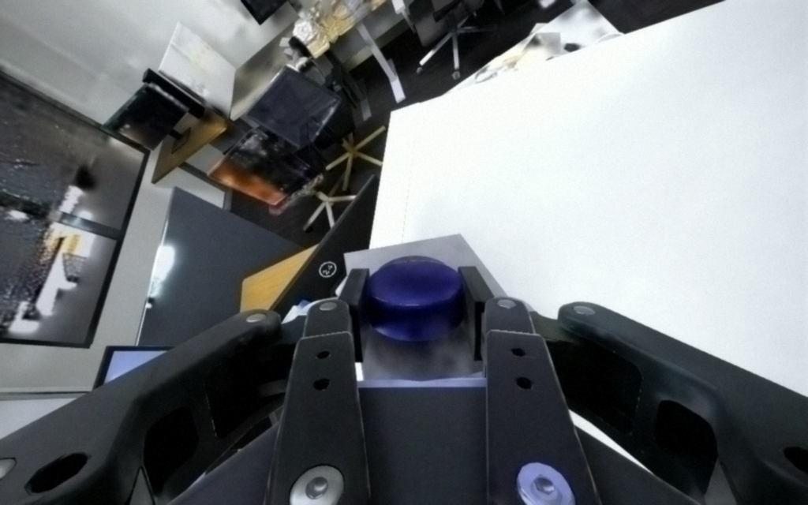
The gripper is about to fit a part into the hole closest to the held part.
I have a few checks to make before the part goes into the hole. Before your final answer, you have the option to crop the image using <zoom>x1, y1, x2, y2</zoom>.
<zoom>280, 200, 560, 480</zoom>
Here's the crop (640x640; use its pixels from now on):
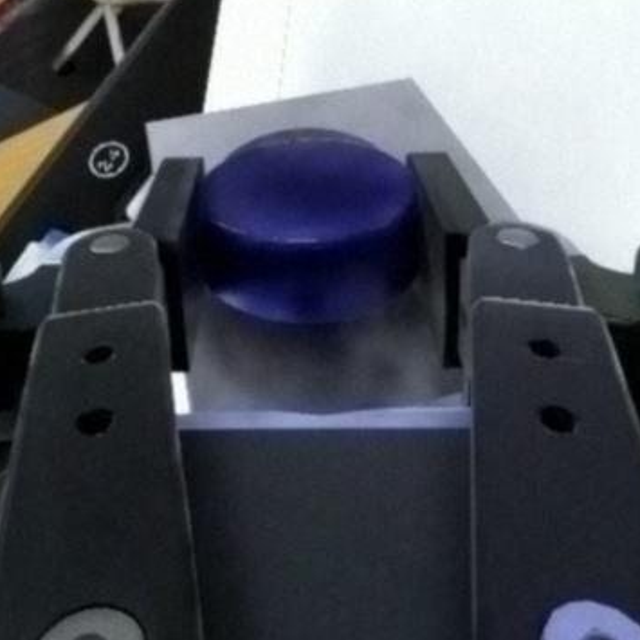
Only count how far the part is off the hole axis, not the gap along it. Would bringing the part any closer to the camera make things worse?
Yes
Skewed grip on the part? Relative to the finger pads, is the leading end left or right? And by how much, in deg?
0°
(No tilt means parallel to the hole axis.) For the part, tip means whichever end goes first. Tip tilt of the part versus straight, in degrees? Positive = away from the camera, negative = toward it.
-12°
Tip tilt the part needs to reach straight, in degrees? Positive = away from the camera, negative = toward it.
+12°
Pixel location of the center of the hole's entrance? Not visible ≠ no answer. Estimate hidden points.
(305, 181)
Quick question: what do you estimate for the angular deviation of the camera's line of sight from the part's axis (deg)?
55°
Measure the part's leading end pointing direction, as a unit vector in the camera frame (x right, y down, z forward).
[0.04, 0.92, 0.40]
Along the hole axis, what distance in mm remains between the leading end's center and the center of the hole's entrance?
6.1 mm
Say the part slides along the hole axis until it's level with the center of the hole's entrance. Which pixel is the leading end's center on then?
(309, 278)
